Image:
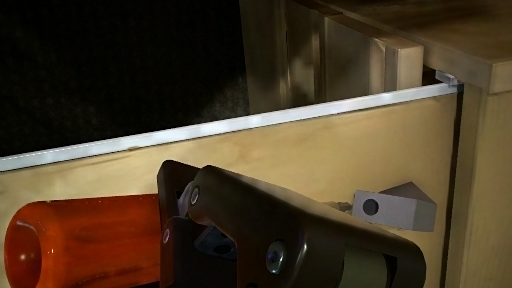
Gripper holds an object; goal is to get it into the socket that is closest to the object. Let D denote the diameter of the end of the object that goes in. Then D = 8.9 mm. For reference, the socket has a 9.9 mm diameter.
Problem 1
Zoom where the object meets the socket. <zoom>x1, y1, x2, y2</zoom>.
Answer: <zoom>300, 160, 400, 260</zoom>
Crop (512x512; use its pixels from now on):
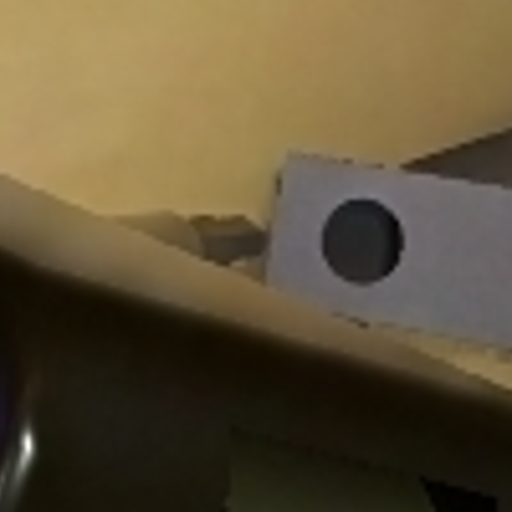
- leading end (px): (261, 237)
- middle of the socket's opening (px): (361, 241)
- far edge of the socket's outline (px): (321, 234)
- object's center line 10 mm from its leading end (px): (219, 243)
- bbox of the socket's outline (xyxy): [321, 198, 402, 284]
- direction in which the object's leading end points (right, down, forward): [0.62, 0.03, 0.78]
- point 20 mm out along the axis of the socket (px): (295, 230)
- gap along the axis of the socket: 11 mm
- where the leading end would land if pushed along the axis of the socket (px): (299, 243)

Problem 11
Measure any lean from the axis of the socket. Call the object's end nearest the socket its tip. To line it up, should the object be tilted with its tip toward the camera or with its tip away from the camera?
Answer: Tilt it 4° with its tip away from the camera.

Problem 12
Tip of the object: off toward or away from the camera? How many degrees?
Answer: Toward, 4°

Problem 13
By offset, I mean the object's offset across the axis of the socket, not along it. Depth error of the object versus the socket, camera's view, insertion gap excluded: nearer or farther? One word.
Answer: farther

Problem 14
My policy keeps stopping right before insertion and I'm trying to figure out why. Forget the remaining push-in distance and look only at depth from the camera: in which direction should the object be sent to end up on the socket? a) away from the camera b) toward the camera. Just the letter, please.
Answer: b

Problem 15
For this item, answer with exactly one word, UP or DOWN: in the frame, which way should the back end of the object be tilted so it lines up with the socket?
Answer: UP

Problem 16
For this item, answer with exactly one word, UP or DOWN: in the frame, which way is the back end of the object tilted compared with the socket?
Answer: DOWN
